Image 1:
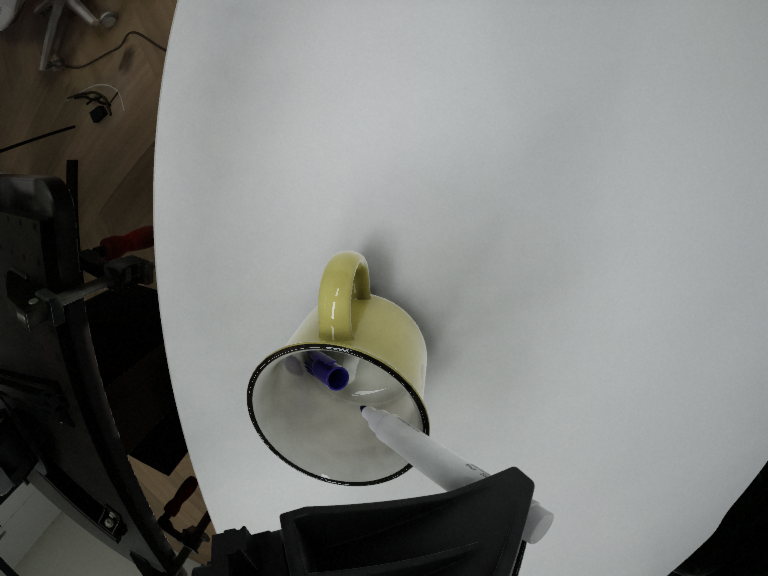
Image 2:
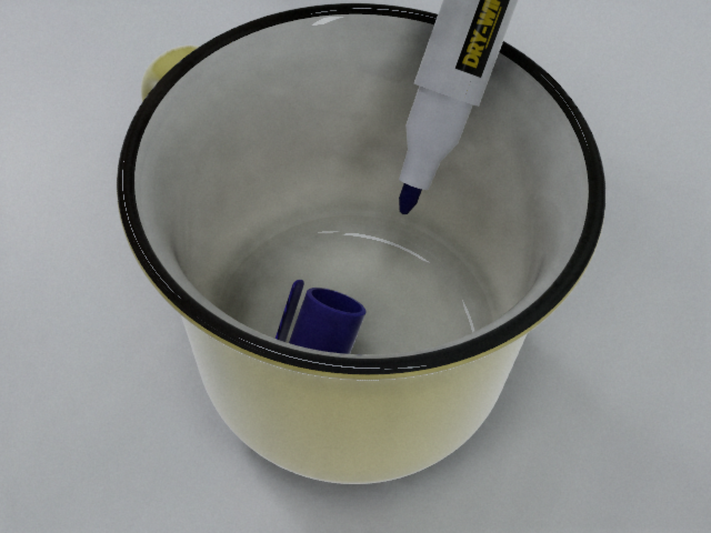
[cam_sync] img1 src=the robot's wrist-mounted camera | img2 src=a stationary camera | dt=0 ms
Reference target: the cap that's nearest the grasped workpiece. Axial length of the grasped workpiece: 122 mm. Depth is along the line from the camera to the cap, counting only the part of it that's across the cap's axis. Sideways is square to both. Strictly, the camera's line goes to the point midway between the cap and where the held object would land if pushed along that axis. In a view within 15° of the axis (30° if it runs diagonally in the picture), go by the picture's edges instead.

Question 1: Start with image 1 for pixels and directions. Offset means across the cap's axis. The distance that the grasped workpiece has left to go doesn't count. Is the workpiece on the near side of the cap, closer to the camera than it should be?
No
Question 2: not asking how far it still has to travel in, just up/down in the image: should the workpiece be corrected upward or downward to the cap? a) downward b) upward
b
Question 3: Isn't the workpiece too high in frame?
No
